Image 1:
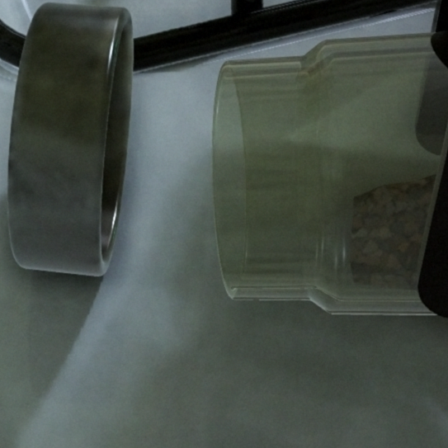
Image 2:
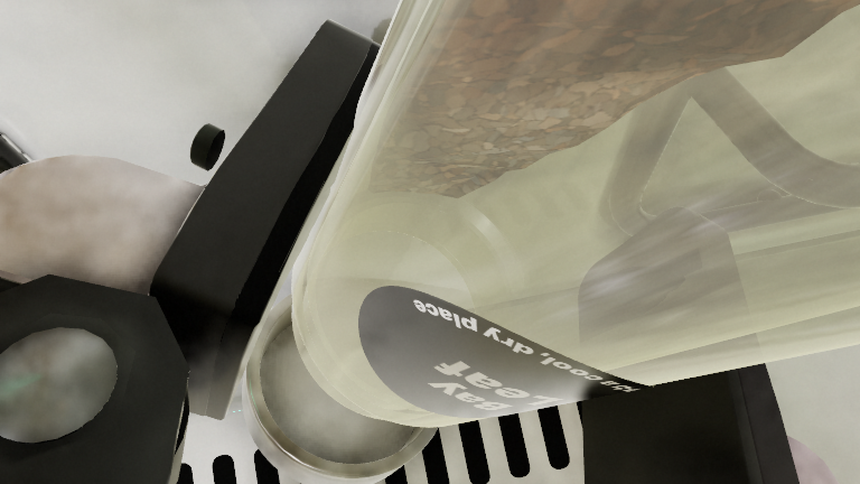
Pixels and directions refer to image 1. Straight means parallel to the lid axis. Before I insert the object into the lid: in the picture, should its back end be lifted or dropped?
Dropped
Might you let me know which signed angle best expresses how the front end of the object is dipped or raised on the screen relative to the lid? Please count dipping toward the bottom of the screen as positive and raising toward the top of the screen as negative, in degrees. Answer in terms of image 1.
+7°
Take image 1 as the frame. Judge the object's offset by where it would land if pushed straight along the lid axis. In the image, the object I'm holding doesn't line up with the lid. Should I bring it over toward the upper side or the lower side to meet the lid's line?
upper
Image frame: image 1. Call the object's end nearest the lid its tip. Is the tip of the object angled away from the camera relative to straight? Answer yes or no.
yes
